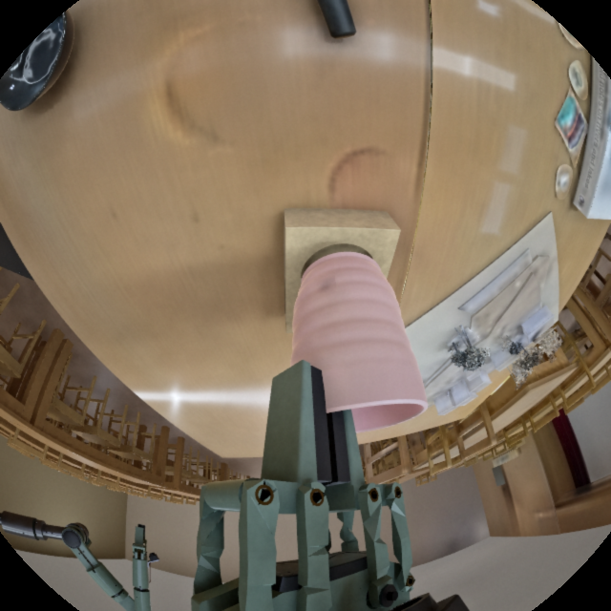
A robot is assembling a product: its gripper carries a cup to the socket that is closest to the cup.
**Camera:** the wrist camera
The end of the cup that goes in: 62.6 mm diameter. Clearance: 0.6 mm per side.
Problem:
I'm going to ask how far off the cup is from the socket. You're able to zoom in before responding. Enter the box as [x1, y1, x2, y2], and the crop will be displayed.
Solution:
[210, 180, 500, 470]
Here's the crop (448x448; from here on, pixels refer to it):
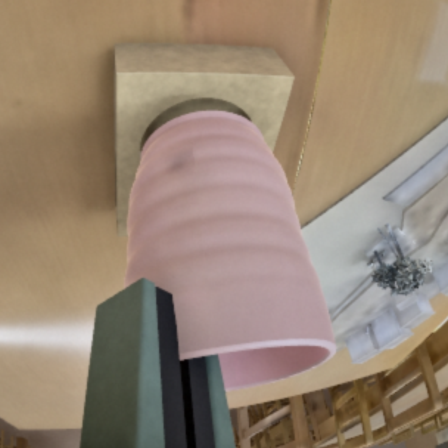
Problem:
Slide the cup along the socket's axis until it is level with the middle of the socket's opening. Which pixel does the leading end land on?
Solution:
[195, 129]
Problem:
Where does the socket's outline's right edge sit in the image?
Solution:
[255, 131]
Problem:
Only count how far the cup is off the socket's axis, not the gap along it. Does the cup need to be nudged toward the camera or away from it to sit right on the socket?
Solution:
Away from it
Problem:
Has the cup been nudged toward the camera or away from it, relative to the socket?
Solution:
Toward it
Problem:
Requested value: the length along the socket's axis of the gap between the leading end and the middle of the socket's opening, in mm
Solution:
21.1 mm
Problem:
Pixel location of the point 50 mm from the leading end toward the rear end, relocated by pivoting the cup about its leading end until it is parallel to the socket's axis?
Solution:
[227, 237]
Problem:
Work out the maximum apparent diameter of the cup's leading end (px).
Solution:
123 px
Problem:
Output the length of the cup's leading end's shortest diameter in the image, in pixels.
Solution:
82 px
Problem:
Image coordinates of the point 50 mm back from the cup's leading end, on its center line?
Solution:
[219, 247]
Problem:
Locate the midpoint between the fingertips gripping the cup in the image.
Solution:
[153, 317]
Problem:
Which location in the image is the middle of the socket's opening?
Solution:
[199, 148]
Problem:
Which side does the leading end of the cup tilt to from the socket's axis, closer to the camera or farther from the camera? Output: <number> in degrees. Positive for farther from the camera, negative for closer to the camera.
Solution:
-7
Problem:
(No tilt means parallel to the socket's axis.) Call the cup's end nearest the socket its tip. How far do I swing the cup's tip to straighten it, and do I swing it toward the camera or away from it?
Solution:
7°, away from the camera
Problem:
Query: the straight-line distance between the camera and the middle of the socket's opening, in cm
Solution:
21.8 cm
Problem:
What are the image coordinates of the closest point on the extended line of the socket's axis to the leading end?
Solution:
[206, 175]
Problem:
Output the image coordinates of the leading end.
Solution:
[203, 155]
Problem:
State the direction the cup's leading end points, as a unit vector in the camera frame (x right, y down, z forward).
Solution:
[-0.05, -0.80, 0.60]
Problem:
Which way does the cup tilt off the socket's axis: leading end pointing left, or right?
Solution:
right
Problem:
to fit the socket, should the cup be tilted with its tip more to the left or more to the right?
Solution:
left
